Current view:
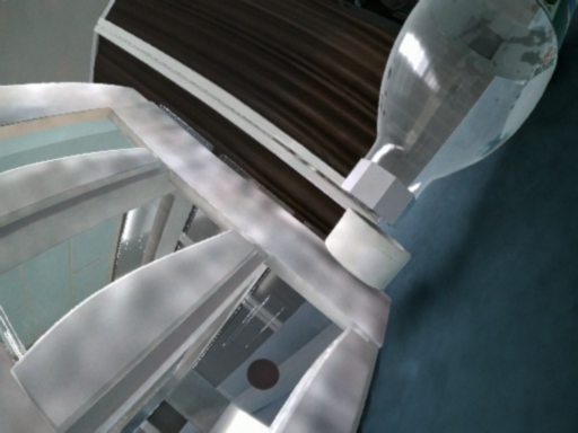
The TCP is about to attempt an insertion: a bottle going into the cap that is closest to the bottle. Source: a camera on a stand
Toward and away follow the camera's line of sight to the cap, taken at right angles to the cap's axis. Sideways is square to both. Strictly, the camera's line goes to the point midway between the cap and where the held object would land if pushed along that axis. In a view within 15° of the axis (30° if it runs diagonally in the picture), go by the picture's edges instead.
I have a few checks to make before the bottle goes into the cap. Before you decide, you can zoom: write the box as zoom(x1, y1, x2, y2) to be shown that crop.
zoom(258, 0, 578, 320)
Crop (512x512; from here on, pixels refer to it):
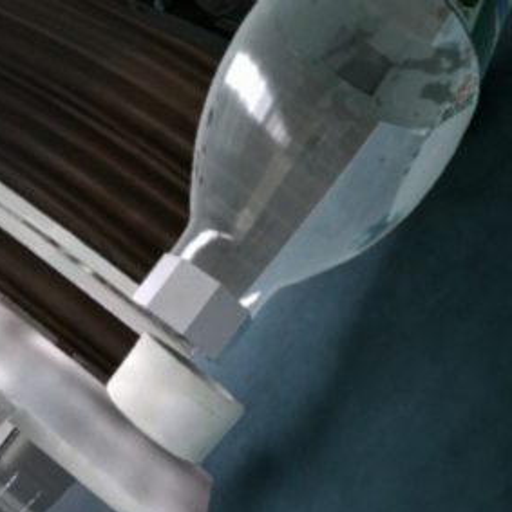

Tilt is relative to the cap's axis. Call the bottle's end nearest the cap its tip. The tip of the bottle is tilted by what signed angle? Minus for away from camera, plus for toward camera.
+4°

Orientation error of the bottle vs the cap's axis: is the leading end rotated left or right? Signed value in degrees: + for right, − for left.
0

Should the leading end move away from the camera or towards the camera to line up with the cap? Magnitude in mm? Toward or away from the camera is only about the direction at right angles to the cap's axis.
Hard to tell from this view: probably between 1.0 mm away and 25.0 mm away. I'd look again from closer, or from another side.
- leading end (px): [175, 333]
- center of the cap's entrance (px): [196, 370]
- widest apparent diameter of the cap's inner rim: 111 px
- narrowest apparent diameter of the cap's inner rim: 8 px
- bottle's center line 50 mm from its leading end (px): [291, 176]
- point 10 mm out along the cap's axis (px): [221, 338]
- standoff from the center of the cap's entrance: 4.2 mm
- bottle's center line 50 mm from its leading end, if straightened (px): [292, 170]
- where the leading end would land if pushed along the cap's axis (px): [164, 347]
